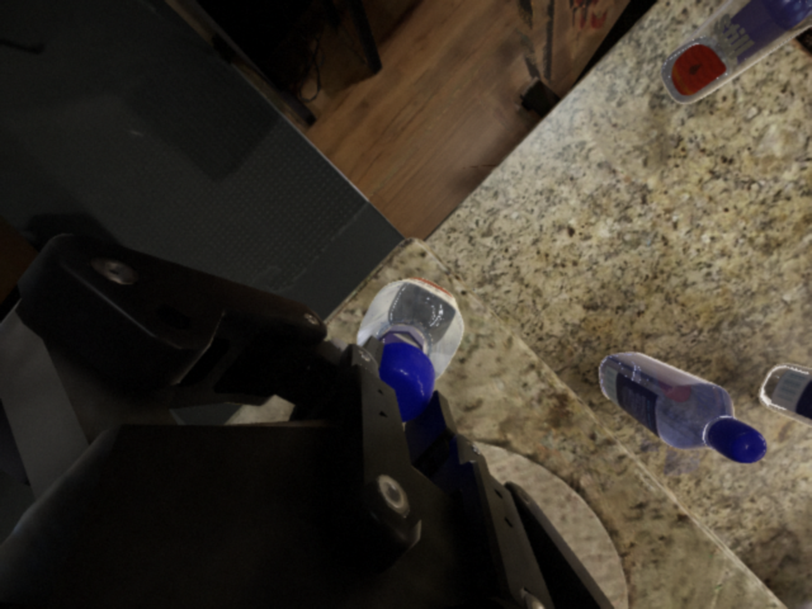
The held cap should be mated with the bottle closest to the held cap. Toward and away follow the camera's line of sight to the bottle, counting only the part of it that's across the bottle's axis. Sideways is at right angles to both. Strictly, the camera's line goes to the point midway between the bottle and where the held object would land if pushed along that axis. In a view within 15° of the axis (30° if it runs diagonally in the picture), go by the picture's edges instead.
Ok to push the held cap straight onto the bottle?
Not yet. Tilt the held cap's back end 16° towards the camera, pivoting on its leading end. Move the held cap 5 mm left and 2 mm towards the camera. Then guide it straight on.
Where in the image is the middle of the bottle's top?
(397, 355)
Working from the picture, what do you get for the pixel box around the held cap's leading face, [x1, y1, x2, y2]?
[370, 340, 435, 398]
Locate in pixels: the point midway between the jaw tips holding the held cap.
(393, 384)
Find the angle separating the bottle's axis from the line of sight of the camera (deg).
17
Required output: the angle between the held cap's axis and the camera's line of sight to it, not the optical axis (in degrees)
35
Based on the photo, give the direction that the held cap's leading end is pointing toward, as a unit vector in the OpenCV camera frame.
[0.21, -0.35, 0.91]
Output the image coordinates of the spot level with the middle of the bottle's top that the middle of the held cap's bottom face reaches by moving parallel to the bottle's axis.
(405, 362)
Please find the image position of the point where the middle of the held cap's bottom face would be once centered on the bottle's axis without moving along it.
(393, 362)
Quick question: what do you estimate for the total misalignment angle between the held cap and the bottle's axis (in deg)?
16
